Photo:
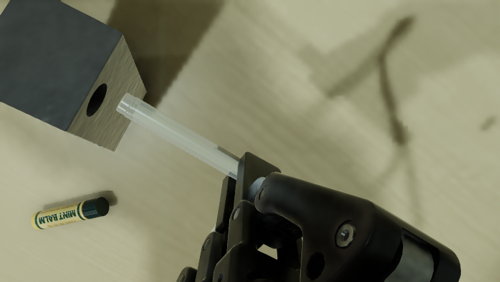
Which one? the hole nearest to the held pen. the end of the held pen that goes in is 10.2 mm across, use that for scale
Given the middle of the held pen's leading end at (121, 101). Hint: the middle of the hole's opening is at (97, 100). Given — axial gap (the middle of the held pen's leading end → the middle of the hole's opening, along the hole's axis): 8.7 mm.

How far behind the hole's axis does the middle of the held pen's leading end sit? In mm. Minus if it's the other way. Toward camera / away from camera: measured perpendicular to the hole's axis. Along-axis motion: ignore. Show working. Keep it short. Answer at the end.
Leading end at (121, 101), hole at (97, 100)
Gap along the axis ≈ 8.7 mm
Pushed straight in, it lands at (103, 92)
Its miss has a component of 2.0 px away from the viewer
Scale that way ≈ 0.74 px/mm
Offset = 2.0 / 0.74 = 2.7 mm
So: 2.7

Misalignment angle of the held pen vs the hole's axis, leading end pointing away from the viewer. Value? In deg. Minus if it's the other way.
-9

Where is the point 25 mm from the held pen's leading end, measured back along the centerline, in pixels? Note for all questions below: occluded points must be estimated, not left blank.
(170, 130)

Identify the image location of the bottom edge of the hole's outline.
(88, 116)

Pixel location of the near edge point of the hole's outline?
(91, 97)

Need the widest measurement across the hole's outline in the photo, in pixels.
37

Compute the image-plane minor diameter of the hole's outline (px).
12

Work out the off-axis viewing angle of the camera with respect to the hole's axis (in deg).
73
